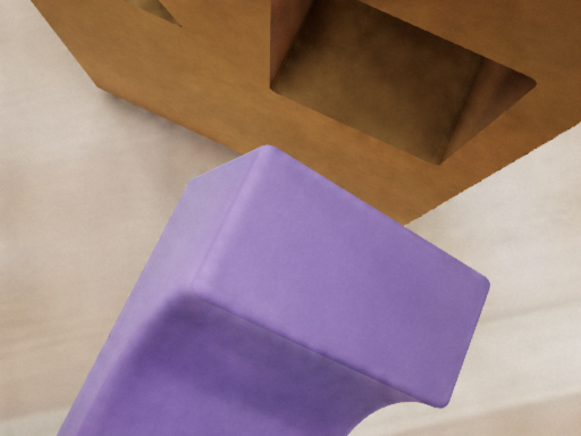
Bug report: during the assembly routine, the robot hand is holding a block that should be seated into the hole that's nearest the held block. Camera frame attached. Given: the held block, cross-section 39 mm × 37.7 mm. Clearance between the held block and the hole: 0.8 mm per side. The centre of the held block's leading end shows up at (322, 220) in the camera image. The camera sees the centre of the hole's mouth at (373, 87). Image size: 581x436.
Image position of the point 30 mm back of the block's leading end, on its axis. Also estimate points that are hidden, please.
(240, 402)

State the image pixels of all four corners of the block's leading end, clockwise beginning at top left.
(190, 176), (267, 137), (497, 280), (351, 265)

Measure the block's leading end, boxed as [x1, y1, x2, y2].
[190, 137, 497, 280]

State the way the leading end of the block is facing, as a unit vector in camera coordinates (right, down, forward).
[0.41, -0.89, 0.21]

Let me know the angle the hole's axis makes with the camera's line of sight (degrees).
63 degrees

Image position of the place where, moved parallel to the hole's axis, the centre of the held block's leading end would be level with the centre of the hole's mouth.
(384, 84)

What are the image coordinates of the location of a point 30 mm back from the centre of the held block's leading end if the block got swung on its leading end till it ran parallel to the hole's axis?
(240, 401)

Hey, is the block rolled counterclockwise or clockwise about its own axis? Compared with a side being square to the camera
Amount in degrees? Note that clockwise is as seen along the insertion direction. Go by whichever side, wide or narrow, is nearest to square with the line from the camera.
clockwise, 24 degrees

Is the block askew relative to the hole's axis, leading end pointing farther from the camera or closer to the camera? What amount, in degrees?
farther, 2 degrees

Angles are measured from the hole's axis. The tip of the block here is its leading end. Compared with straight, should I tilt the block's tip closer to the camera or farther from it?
Closer to the camera.

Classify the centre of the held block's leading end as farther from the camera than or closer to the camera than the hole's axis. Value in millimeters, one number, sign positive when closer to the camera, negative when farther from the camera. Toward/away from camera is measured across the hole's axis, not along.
2

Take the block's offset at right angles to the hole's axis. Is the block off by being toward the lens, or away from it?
Toward the lens, 2 mm.

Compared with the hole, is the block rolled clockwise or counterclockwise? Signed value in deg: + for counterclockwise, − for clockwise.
-22
